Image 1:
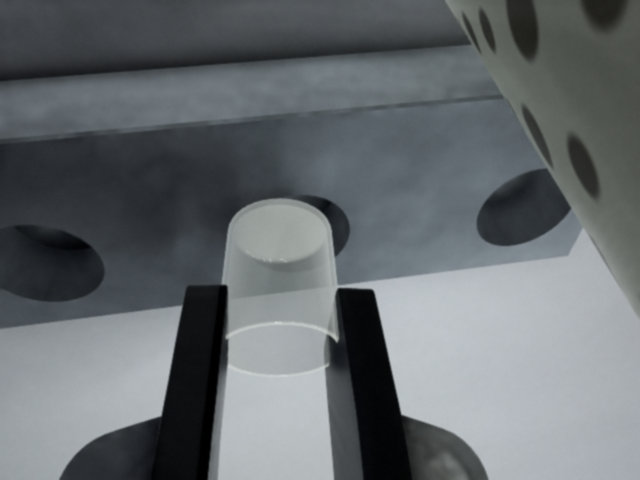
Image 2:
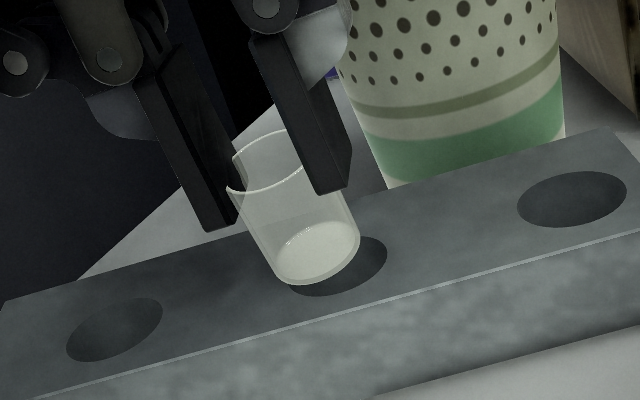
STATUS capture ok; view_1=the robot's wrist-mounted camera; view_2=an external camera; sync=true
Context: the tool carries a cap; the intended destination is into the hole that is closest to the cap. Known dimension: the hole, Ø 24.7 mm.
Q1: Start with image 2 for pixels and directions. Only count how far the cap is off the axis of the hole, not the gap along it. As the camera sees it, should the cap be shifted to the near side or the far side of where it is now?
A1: the near side
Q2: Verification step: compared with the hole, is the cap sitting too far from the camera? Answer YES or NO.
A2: YES
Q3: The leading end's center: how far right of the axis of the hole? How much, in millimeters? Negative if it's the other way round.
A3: -3.3
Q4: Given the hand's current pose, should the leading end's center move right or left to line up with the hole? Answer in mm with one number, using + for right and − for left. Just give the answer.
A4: 3.3
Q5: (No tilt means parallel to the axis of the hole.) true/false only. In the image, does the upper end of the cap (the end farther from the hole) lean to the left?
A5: true
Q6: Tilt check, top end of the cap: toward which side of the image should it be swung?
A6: Right
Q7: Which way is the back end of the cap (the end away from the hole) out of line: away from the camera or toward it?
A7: Toward it
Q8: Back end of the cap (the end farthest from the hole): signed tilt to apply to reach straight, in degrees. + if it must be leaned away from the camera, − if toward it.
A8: 6.6°
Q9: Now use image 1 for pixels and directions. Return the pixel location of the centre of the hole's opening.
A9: x=297, y=236
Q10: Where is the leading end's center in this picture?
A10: x=280, y=231
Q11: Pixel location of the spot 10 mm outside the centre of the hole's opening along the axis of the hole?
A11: x=302, y=268
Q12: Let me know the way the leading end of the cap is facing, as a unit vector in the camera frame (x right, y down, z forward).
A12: [-0.05, -0.79, 0.61]
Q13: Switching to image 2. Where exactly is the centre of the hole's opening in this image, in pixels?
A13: x=336, y=265
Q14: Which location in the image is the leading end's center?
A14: x=317, y=253
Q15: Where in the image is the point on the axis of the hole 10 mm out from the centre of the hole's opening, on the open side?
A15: x=324, y=229
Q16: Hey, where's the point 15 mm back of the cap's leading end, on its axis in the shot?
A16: x=292, y=206
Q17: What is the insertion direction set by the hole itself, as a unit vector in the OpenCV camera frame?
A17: [0.29, 0.85, 0.44]
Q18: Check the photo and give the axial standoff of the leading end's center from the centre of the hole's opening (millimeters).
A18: 2.0
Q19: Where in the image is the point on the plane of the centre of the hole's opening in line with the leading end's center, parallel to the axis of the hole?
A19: x=320, y=260
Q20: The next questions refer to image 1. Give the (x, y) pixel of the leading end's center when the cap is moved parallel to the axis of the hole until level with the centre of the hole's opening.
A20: x=279, y=225
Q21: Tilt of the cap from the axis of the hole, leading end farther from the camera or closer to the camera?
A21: Closer
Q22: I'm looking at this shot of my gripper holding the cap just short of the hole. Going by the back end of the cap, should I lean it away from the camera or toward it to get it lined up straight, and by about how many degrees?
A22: Toward the camera, 7.1°
